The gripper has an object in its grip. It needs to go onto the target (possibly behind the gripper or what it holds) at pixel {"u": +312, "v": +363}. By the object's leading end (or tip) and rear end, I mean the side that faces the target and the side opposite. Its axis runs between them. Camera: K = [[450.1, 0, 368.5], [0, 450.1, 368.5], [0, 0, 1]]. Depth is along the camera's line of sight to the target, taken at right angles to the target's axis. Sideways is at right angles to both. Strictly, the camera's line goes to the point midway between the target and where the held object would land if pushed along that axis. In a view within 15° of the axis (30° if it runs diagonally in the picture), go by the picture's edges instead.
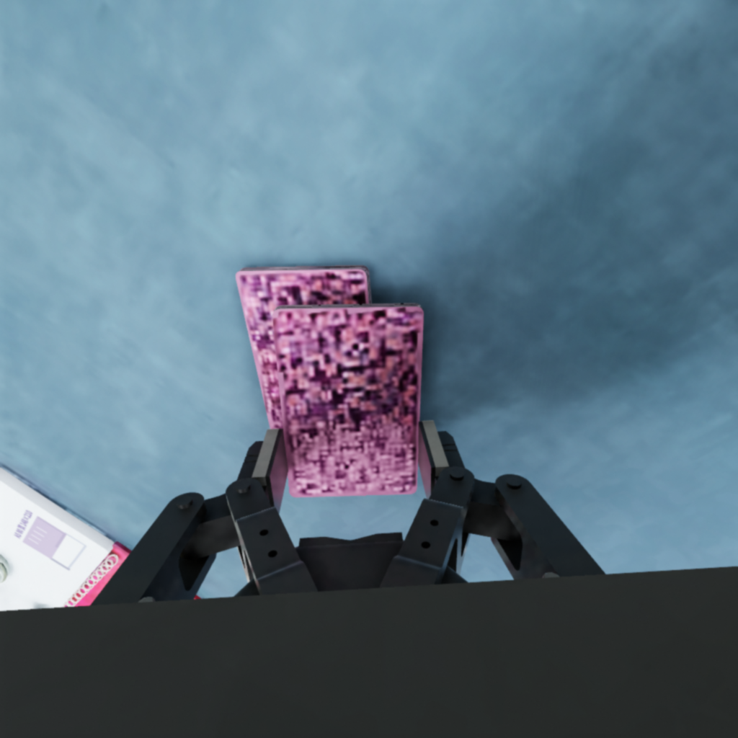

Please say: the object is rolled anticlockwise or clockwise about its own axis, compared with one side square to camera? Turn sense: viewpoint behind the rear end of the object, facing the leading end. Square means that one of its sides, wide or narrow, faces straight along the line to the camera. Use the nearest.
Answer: Anticlockwise

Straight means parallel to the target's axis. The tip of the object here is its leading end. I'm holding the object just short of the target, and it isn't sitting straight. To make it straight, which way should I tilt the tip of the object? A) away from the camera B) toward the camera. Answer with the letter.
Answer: B

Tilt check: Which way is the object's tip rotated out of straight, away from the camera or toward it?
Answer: The tip is rotated 13° away from the camera.
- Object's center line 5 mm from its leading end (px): (350, 409)
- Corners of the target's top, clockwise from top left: (233, 270), (366, 268), (381, 444), (271, 436)

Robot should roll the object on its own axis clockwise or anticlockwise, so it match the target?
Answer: anticlockwise
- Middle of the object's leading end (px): (351, 404)
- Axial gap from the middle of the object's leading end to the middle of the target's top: 16 mm
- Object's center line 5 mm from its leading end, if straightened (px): (348, 410)
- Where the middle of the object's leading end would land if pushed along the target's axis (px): (359, 384)

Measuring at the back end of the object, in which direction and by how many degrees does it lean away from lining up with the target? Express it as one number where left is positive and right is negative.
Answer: -9°

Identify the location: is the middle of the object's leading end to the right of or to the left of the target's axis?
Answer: Right

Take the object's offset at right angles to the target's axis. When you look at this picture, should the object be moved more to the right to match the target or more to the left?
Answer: left
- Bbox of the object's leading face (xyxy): [273, 302, 422, 489]
